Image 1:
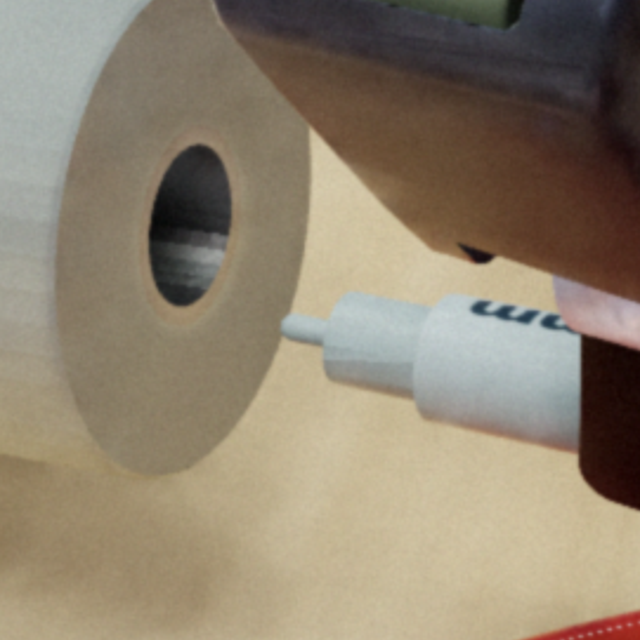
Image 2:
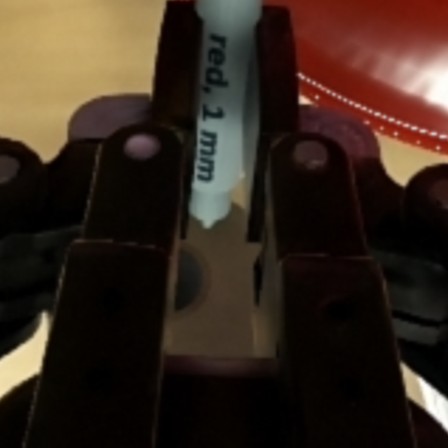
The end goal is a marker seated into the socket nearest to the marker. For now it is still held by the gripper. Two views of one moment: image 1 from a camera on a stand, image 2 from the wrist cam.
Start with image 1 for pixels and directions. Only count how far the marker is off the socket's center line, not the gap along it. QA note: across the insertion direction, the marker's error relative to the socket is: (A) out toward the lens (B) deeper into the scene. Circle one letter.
A
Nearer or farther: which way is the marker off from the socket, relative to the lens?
Nearer
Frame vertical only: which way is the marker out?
Toward the bottom
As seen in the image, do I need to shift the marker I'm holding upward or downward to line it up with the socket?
upward
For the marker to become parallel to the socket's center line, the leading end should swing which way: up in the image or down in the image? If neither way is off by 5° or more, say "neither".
neither
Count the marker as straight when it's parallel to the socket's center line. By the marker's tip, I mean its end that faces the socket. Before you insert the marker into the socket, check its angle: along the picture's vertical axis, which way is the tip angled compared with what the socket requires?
Up
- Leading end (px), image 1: [282, 324]
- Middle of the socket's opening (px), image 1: [190, 225]
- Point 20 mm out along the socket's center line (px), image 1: [377, 252]
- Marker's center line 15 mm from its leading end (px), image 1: [426, 354]
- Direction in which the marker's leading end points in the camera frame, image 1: [-0.86, -0.17, 0.48]
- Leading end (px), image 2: [207, 225]
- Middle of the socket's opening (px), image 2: [165, 278]
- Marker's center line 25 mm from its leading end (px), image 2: [215, 139]
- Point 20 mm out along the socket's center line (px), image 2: [167, 217]
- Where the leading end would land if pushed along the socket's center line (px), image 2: [204, 264]
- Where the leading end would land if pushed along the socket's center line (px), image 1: [159, 305]
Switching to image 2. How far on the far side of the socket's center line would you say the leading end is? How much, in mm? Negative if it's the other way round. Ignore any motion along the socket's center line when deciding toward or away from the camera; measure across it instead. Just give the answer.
3
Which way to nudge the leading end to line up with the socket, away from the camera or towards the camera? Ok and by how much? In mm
3 mm towards
